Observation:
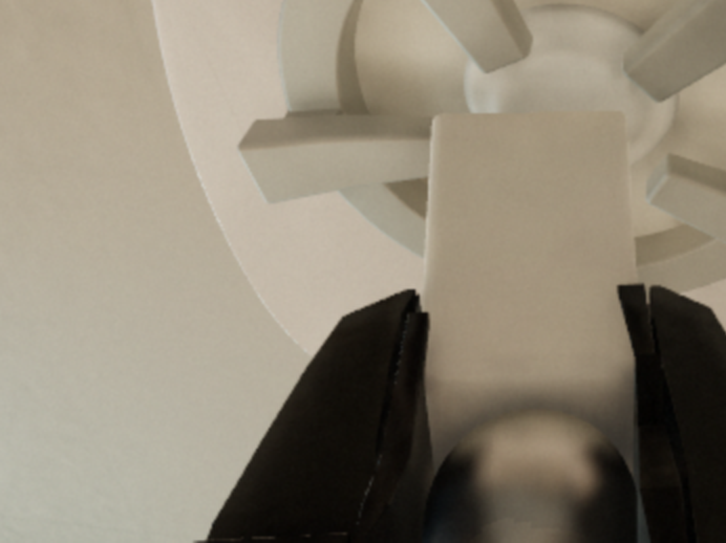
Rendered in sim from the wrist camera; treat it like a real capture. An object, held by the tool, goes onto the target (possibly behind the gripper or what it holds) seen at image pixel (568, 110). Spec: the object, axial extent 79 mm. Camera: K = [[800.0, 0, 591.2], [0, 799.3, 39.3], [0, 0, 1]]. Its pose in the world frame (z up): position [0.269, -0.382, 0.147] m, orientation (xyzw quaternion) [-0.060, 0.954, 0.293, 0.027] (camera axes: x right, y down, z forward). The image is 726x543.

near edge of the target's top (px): (580, 47)
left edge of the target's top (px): (490, 95)
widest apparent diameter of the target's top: 156 px
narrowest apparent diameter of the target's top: 120 px
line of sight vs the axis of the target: 39°
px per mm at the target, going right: 4.5
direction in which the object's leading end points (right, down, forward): [-0.07, -0.39, 0.92]

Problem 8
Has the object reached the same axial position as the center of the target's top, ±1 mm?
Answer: no
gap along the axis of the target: 26.3 mm
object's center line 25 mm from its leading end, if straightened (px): (509, 298)
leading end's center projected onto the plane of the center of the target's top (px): (549, 108)

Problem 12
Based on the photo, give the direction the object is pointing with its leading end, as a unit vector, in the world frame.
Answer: [0.14, 0.20, -0.97]

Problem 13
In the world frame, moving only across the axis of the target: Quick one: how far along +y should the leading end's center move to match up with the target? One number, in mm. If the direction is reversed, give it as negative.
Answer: -0.1

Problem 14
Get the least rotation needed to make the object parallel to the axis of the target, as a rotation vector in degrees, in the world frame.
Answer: [-11, 8, 0]

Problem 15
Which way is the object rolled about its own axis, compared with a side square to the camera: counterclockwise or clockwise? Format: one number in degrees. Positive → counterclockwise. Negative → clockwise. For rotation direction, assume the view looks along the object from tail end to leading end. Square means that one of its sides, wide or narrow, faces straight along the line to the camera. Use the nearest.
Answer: 1

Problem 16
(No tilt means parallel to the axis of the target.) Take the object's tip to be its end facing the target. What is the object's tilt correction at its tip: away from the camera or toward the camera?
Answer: The tip needs 12° toward the camera.

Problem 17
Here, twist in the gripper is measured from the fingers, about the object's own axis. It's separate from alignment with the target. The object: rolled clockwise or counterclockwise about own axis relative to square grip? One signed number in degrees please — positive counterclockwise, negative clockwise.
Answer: -1

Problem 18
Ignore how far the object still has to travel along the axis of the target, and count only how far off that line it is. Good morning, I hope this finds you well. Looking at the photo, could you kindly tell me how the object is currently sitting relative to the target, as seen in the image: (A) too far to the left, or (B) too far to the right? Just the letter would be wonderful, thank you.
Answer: A

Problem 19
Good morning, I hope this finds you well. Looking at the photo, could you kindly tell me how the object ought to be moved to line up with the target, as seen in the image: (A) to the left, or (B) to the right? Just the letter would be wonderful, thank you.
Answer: B

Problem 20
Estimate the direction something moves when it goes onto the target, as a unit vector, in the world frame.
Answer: [0.00, 0.00, -1.00]

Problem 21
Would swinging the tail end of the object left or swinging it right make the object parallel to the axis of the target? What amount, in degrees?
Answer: 7° left

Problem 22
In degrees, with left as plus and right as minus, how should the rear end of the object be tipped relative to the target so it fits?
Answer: +7°
